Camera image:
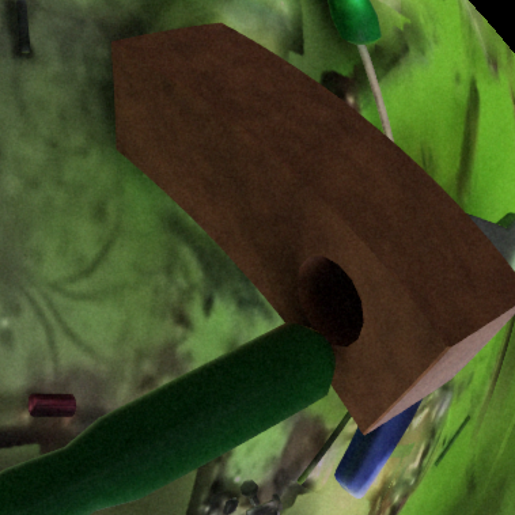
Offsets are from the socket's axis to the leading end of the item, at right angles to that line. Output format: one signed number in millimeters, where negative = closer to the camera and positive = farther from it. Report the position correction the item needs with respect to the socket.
-10
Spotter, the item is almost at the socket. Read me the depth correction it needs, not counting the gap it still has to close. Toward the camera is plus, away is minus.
+10 mm
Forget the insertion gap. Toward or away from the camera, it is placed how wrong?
Too far away from the camera
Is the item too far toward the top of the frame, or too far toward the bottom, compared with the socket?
Too far toward the bottom
